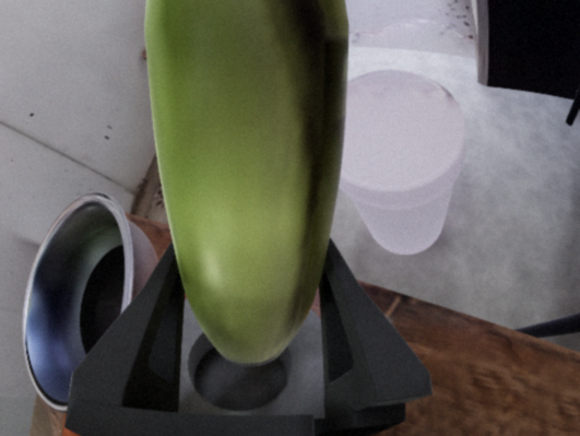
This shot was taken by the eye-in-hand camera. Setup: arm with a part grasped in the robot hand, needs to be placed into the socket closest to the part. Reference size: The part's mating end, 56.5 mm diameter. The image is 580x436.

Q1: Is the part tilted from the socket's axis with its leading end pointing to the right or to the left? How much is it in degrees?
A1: Right, 0.2°
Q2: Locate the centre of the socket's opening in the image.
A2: (239, 361)
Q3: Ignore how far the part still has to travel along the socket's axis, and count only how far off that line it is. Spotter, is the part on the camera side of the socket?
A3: No
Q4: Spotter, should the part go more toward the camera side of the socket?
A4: Yes
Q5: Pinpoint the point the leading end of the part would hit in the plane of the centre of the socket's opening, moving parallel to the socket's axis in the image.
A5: (250, 336)
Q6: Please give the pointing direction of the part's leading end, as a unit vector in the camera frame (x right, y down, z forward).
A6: [0.05, 0.73, 0.68]
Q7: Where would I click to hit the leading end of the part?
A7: (250, 334)
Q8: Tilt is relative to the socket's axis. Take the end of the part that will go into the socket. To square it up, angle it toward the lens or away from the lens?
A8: Away from the lens
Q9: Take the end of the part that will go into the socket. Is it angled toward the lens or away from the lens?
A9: Toward the lens
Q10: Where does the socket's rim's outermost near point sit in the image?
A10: (239, 411)
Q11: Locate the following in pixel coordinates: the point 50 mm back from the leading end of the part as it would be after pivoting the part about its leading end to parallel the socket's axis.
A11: (251, 278)
